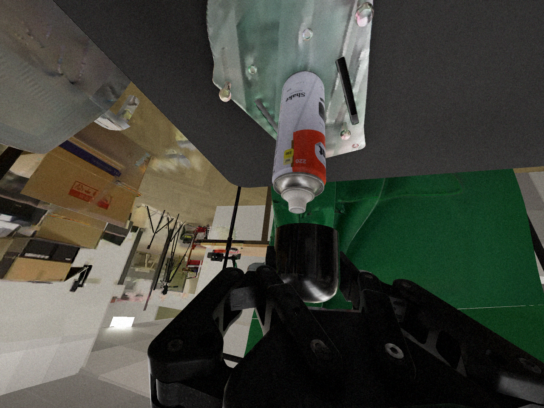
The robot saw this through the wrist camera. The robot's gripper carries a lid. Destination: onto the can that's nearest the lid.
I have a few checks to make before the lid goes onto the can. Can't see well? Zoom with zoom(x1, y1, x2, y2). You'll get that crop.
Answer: zoom(250, 200, 380, 330)
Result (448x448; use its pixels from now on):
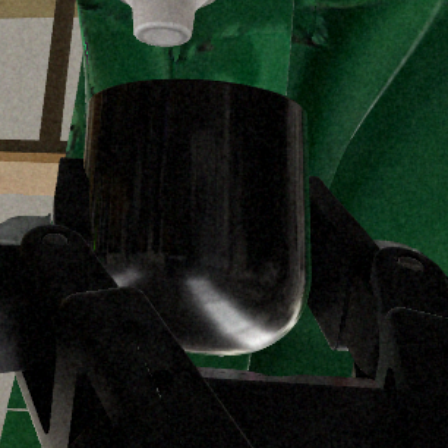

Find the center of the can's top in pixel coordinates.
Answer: (162, 37)

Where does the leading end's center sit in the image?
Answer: (194, 113)

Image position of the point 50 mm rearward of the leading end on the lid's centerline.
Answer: (188, 335)

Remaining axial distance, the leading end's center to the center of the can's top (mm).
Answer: 21.5 mm

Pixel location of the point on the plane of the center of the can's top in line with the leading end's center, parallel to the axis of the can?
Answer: (196, 34)

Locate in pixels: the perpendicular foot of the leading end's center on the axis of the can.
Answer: (158, 114)

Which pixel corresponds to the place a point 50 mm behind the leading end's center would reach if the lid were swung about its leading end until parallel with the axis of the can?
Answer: (188, 335)

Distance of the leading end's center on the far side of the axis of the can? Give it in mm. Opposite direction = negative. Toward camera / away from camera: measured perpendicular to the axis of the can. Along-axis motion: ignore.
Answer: -2.9

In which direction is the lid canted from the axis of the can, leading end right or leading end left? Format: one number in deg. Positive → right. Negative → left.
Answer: 0

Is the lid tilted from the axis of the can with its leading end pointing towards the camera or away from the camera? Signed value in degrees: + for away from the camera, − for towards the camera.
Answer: 0

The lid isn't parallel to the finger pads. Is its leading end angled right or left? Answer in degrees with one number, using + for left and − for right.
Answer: -2

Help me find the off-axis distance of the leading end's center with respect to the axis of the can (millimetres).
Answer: 9.4 mm
